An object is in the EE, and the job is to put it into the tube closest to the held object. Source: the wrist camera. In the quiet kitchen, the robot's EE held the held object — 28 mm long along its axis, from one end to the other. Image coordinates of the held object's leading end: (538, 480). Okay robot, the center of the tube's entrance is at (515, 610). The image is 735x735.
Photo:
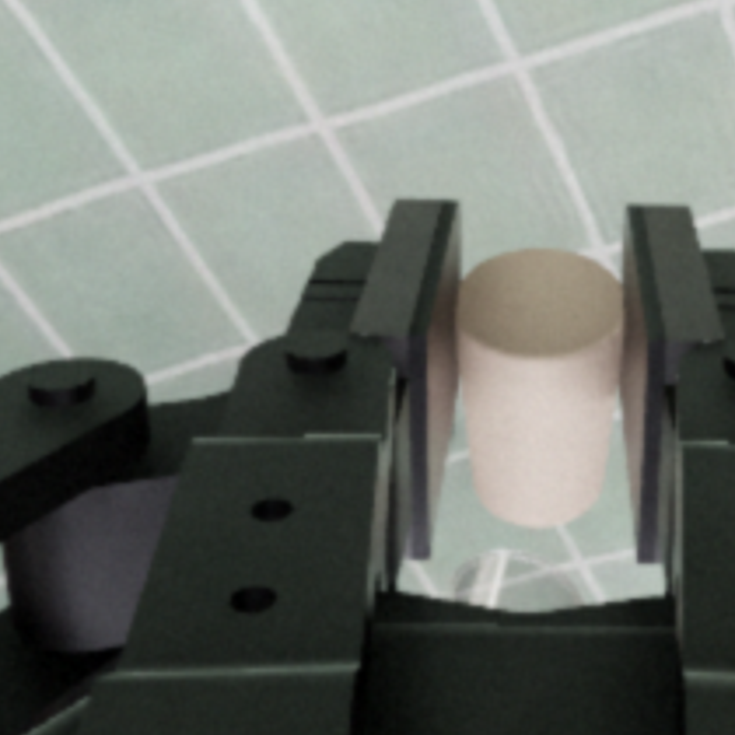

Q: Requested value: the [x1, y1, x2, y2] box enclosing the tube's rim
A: [449, 554, 579, 668]

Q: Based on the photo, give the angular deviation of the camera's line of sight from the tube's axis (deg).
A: 36

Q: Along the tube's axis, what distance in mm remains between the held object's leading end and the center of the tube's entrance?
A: 25.9 mm

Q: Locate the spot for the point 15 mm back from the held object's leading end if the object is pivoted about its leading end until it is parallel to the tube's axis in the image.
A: (565, 395)

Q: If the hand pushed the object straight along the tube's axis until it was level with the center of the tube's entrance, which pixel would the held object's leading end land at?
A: (498, 606)

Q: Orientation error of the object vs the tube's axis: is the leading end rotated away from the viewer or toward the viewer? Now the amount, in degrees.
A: 1 degree toward

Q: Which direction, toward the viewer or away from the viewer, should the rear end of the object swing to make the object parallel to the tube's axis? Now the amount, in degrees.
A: 1 degree toward

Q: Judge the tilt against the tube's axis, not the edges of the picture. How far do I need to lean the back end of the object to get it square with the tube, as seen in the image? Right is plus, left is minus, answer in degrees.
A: 12°

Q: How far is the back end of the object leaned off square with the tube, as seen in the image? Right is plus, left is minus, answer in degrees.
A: -12°
